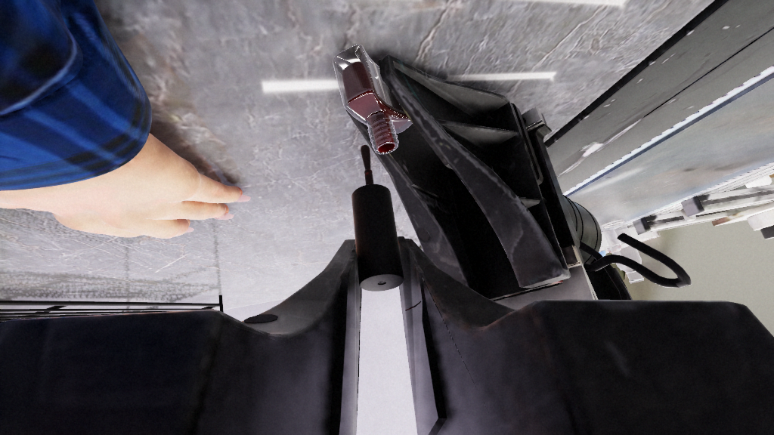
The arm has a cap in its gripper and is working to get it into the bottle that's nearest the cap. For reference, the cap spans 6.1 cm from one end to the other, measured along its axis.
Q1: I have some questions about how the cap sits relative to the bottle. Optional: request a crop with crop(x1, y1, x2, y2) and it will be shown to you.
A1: crop(290, 120, 400, 230)
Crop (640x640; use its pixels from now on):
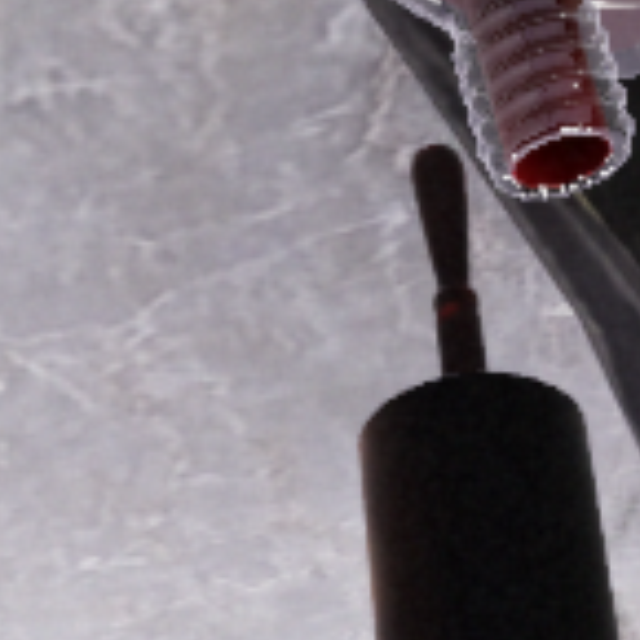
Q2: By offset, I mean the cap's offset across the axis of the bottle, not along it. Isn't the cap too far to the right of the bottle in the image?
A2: No
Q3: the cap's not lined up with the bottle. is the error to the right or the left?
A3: to the left
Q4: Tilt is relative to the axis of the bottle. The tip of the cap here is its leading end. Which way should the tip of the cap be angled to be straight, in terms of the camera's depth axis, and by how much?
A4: Toward the camera, 14.2°
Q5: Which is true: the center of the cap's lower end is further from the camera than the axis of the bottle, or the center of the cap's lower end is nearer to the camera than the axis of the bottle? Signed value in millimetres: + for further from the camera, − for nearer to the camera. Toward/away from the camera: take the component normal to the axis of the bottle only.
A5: -7.8
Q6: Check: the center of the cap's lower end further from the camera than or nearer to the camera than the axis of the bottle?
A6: nearer
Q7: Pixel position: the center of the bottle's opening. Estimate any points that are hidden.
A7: (562, 161)
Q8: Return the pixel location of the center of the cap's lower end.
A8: (435, 156)
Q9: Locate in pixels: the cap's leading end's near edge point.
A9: (431, 138)
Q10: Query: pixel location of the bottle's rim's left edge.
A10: (514, 173)
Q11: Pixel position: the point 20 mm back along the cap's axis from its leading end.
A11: (462, 379)
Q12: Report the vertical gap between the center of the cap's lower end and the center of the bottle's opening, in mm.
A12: 1.3
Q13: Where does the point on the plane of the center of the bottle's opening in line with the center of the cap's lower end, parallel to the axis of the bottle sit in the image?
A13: (432, 140)
